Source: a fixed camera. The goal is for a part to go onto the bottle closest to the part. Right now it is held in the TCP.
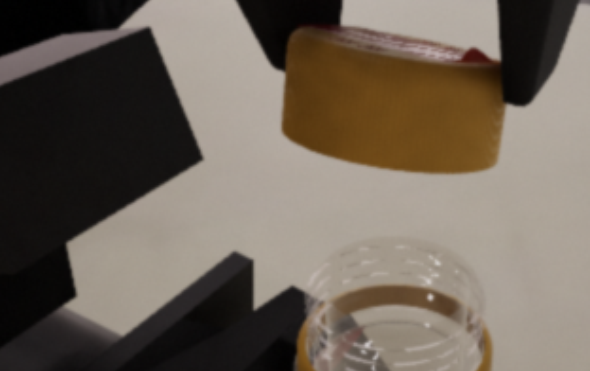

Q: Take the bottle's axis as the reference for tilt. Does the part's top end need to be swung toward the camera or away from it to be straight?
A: The top end needs to be swung toward the camera.

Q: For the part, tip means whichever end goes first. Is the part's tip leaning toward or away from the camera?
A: It's leaning toward the camera.

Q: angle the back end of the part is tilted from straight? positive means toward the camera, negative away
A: -14°

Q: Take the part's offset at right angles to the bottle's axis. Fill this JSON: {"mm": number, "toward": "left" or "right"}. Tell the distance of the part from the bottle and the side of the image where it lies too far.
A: {"mm": 0.7, "toward": "left"}

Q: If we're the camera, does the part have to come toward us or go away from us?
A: toward us

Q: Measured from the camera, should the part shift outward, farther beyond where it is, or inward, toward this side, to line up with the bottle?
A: Inward

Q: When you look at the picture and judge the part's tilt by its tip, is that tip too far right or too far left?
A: The tip is too far left.
